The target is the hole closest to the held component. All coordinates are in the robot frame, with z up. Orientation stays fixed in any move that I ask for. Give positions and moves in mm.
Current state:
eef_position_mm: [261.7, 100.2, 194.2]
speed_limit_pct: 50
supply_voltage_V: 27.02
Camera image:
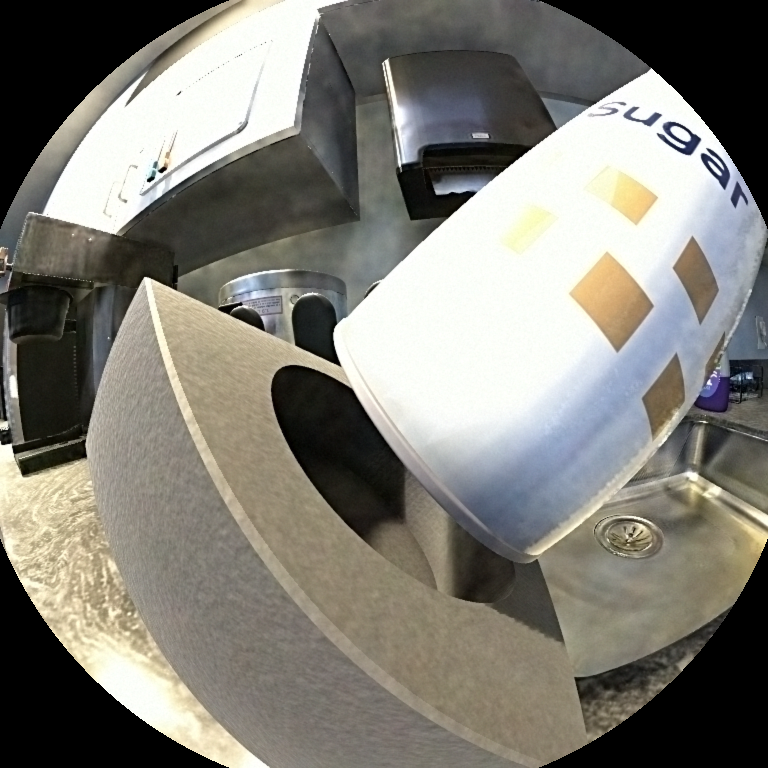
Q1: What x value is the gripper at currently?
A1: 261.7
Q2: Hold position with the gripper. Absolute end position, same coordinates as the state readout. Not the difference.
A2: [261.7, 100.2, 194.2]
